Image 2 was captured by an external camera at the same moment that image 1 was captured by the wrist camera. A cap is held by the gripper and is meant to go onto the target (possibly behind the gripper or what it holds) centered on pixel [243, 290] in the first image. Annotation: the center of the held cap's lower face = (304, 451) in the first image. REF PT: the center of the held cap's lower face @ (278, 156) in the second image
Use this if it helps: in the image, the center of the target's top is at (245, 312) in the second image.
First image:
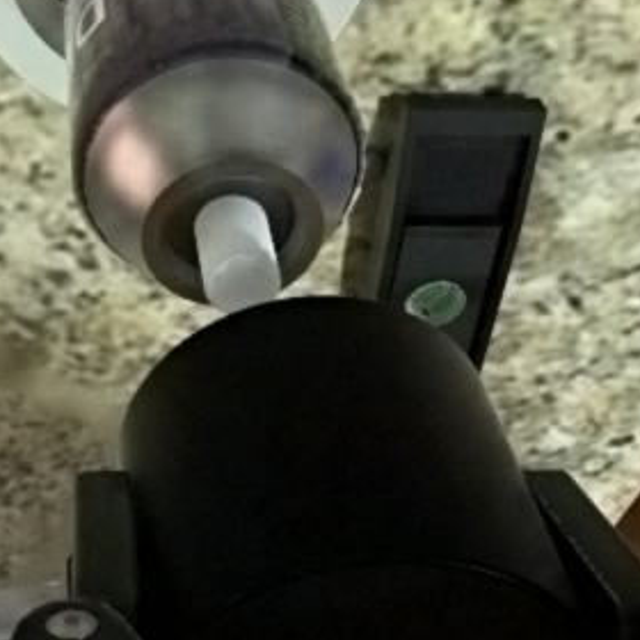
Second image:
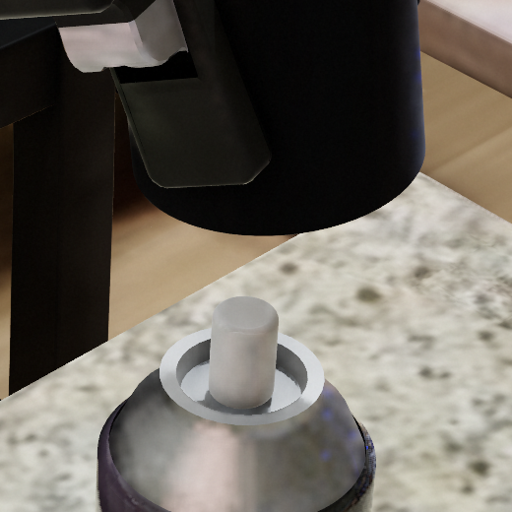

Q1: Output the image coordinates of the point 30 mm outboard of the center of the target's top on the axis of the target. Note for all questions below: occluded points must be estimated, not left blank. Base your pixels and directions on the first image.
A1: (271, 430)
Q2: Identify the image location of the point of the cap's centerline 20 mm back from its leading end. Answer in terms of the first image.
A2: (328, 554)
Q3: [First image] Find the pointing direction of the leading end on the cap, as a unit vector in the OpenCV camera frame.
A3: [-0.04, -0.54, 0.84]
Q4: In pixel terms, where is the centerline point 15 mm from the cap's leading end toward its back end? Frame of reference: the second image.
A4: (272, 82)
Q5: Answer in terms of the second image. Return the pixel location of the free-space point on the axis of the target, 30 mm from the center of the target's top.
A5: (254, 174)
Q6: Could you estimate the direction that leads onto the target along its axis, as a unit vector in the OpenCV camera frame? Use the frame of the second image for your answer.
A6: [-0.03, 0.80, 0.60]
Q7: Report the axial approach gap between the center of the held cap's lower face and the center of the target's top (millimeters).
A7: 32.1
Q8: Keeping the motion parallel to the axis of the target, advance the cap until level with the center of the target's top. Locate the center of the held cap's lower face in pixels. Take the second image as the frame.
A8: (268, 304)
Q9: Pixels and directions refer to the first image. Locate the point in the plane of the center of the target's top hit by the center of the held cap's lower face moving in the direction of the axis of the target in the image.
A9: (270, 301)
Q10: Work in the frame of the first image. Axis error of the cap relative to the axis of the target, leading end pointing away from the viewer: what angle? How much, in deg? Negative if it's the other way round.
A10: 7
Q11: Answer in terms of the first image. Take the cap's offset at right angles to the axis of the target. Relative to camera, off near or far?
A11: Far
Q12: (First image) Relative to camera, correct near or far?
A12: Near
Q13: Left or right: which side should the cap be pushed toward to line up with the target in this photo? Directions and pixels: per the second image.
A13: left
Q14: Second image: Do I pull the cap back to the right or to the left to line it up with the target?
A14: left
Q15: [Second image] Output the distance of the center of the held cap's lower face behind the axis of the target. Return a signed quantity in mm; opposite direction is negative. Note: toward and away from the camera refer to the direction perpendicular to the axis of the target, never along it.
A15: 2.9
